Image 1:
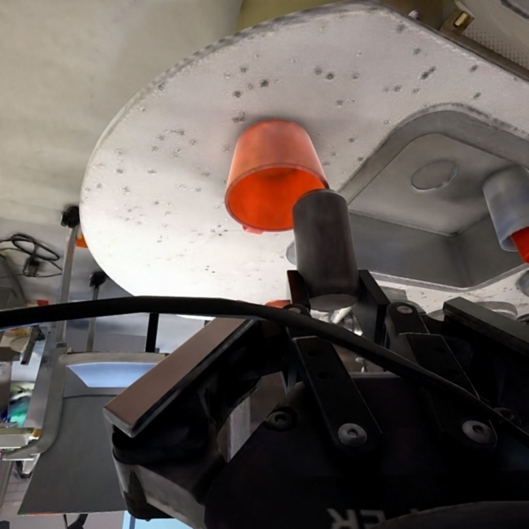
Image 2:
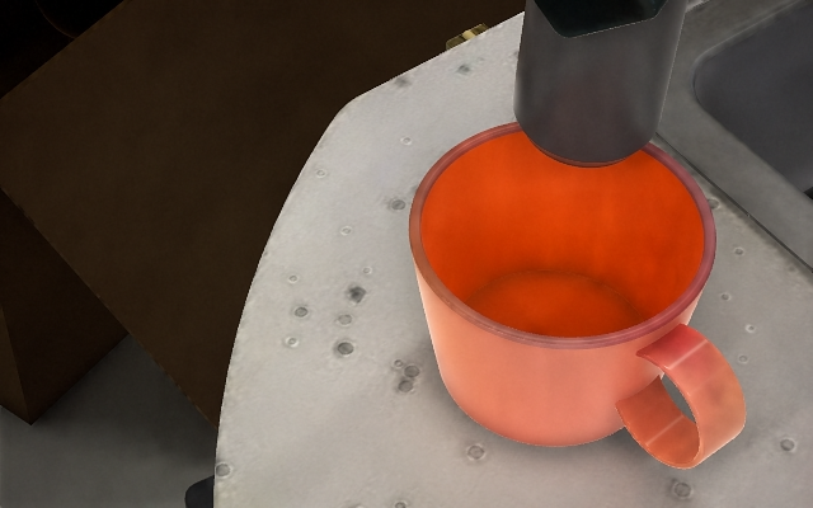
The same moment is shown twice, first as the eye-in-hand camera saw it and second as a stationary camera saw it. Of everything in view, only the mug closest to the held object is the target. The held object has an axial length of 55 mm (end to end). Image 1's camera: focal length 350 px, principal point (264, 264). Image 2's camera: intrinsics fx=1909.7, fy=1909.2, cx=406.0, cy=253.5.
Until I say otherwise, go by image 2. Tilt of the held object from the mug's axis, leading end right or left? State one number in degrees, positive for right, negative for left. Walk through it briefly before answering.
Leading end at (583, 121)
20 mm back along its center line: (597, 47)
If it were straight, that would be at (591, 44)
The difference has a component of 6.2 px right
At about 5.49 px/mm, that's 6.2 / 5.49 = 1.1 mm
Its back end leans asin(1.1 / 20) = 3° that way, so its leading end points left
=> -3
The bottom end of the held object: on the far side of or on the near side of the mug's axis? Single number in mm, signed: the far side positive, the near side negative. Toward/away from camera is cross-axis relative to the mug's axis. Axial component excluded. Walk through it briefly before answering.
Image 2: leading end at (583, 121), mug at (562, 225)
Image 1: leading end at (318, 202), mug at (277, 202)
Let g be the gap along the axis, d the offset away from image 2's camera, and s the offset to the right in image 2
s ≈ 2.0 mm
In image 2 it looks 20.1 mm out along the axis: 0.67 g + 0.74 d = 20.1
In image 1 it looks 1.5 mm out along the axis: 0.78 g - 0.2 d + 0.59 s = 1.5
Solving: g = 6.0 mm, d = 21.7 mm
=> 21.7
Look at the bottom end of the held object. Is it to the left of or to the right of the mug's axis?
Right
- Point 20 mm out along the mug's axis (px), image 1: (279, 233)
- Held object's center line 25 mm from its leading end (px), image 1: (323, 245)
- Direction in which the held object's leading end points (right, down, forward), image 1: [-0.03, -0.91, 0.42]
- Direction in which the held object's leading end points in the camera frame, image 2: [-0.06, 0.62, 0.78]
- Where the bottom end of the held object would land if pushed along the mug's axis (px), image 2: (581, 143)
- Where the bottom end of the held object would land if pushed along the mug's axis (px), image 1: (317, 193)
